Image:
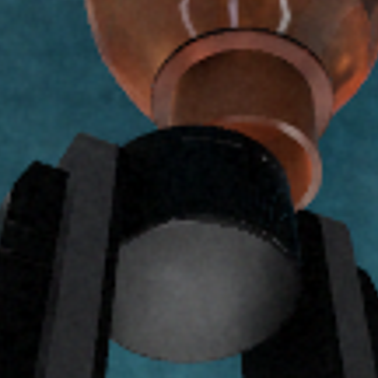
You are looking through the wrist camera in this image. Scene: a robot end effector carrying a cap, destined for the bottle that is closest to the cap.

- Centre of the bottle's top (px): (243, 174)
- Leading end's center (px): (191, 199)
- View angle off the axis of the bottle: 45 degrees
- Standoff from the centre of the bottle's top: 0.85 cm
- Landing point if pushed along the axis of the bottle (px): (193, 158)

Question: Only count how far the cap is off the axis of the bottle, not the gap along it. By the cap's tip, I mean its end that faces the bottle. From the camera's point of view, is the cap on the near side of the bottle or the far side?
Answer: The near side.

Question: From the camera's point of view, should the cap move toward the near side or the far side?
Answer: Toward the far side.

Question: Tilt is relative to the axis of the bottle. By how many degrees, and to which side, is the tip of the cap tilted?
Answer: 4° to the left

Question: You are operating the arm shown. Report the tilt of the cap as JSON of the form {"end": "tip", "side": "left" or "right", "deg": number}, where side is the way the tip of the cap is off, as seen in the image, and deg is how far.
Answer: {"end": "tip", "side": "left", "deg": 4}
